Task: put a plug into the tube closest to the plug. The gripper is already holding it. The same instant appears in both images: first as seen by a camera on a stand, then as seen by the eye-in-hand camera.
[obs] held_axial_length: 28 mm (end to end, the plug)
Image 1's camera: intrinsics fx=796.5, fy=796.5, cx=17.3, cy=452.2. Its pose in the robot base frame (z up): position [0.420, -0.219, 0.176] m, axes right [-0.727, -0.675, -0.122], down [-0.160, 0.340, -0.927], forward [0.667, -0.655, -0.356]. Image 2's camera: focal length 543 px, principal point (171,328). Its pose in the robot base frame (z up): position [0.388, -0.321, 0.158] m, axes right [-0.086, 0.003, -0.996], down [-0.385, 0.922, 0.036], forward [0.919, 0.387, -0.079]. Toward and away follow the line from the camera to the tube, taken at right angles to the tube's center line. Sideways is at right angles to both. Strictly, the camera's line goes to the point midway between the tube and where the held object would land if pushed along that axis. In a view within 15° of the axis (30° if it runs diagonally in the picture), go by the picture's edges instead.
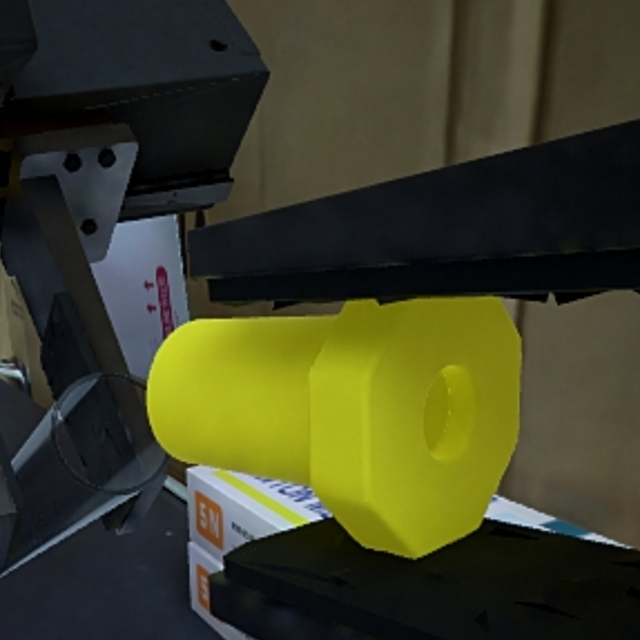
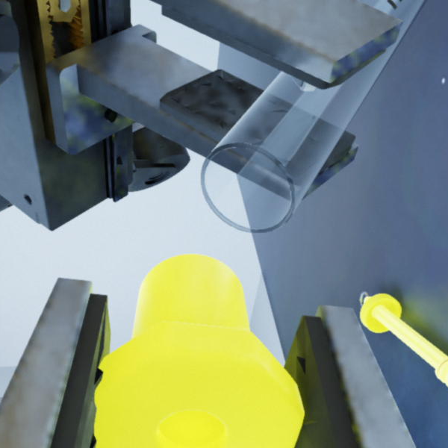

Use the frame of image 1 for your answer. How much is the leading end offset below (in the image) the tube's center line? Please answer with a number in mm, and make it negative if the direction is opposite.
3.2
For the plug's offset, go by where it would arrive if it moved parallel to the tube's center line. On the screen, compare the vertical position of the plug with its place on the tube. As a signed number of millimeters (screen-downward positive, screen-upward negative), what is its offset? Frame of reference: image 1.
+3.2 mm
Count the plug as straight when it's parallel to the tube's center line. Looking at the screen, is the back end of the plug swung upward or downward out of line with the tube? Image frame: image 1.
downward
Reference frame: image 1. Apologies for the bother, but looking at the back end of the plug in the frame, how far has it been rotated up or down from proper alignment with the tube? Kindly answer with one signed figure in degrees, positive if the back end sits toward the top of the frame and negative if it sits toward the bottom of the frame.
-19°
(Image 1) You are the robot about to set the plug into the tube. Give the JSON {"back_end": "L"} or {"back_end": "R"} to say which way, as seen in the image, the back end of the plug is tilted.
{"back_end": "R"}
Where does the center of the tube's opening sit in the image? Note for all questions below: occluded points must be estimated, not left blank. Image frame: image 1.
(113,432)
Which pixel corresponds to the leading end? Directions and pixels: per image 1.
(197,391)
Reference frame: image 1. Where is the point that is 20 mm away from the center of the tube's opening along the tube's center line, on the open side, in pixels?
(161,387)
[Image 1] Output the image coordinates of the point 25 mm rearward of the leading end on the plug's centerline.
(411,409)
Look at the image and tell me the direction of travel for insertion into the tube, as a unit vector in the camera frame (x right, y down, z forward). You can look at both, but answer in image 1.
[-0.18, 0.25, 0.95]
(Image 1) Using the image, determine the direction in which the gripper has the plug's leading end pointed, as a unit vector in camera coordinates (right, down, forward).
[-0.55, -0.13, 0.83]
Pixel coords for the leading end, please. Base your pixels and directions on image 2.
(191,299)
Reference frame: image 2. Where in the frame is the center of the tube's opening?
(245,191)
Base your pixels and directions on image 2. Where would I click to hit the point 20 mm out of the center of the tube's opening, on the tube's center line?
(195,258)
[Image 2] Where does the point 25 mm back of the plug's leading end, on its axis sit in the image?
(191,415)
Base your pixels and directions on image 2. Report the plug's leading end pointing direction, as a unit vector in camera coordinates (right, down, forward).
[0.03, -0.57, 0.82]
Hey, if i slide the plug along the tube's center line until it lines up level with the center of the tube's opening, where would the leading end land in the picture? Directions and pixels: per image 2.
(262,197)
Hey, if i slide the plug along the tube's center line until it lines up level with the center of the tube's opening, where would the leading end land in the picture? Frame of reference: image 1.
(120,453)
